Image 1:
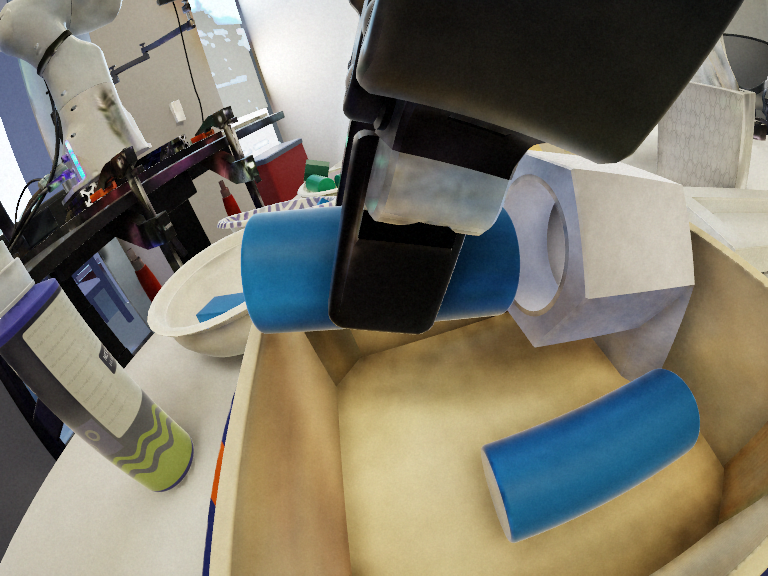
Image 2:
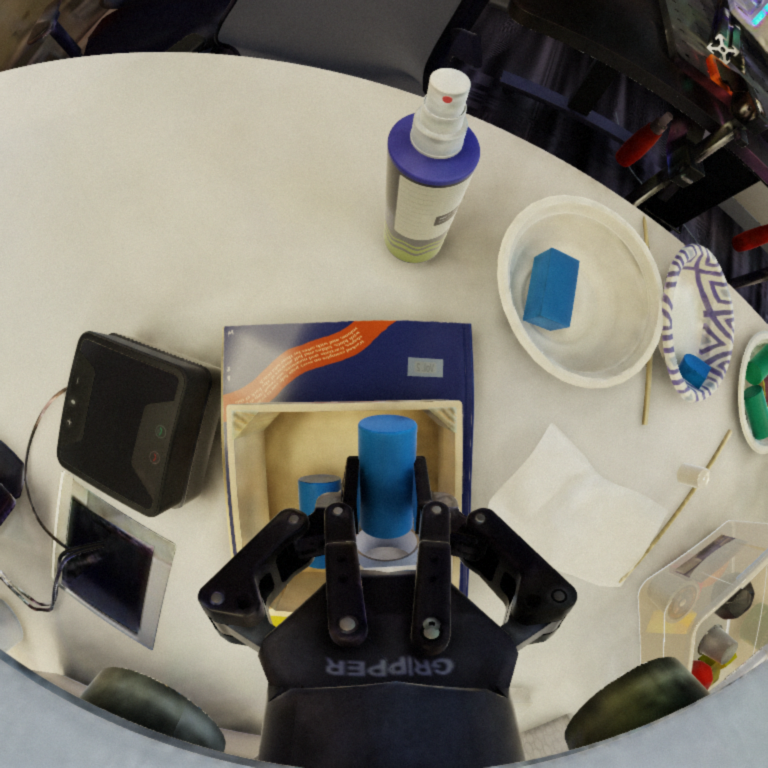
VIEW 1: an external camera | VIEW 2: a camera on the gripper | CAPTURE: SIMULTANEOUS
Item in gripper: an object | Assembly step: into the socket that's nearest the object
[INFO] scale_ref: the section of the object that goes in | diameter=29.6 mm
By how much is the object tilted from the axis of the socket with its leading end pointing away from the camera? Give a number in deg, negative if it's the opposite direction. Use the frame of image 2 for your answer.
0
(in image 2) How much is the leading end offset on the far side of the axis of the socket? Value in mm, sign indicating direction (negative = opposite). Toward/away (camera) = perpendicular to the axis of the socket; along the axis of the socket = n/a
3.5
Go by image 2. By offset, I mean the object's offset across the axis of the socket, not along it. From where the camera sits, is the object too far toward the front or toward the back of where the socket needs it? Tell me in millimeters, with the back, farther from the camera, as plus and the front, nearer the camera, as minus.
+3.5 mm
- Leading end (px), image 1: [495, 258]
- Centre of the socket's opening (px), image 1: [527, 245]
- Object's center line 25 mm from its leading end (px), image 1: [401, 263]
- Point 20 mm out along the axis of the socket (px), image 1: [456, 248]
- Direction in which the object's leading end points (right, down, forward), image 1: [0.99, -0.07, 0.08]
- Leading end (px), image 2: [386, 524]
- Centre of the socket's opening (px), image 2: [385, 540]
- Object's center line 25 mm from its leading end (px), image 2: [386, 485]
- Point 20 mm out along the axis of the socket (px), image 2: [385, 510]
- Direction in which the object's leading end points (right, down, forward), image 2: [-0.01, 0.97, 0.22]
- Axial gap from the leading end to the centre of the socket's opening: 8.7 mm
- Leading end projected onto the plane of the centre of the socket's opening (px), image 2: [386, 536]
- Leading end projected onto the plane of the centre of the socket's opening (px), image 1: [524, 256]
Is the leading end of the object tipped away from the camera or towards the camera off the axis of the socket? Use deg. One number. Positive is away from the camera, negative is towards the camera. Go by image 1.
-1
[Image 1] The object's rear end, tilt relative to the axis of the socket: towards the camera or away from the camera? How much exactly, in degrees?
1° away
